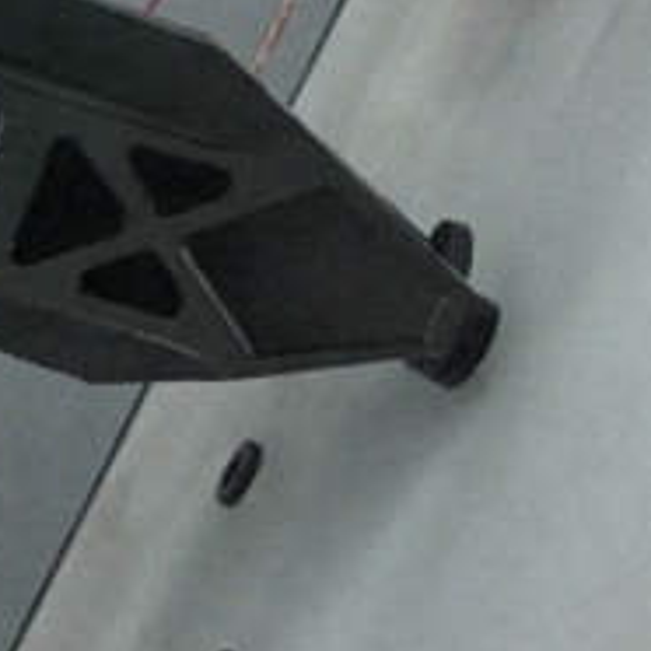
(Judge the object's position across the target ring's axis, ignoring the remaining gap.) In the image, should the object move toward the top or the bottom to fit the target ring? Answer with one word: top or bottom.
bottom
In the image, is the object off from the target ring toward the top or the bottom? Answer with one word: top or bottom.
top
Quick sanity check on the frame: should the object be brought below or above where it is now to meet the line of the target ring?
Below
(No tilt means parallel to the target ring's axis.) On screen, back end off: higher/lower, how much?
Lower, 14°
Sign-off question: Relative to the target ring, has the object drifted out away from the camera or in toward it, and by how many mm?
In toward the camera, 7 mm
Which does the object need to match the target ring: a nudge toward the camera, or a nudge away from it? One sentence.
It needs a nudge away from the camera.
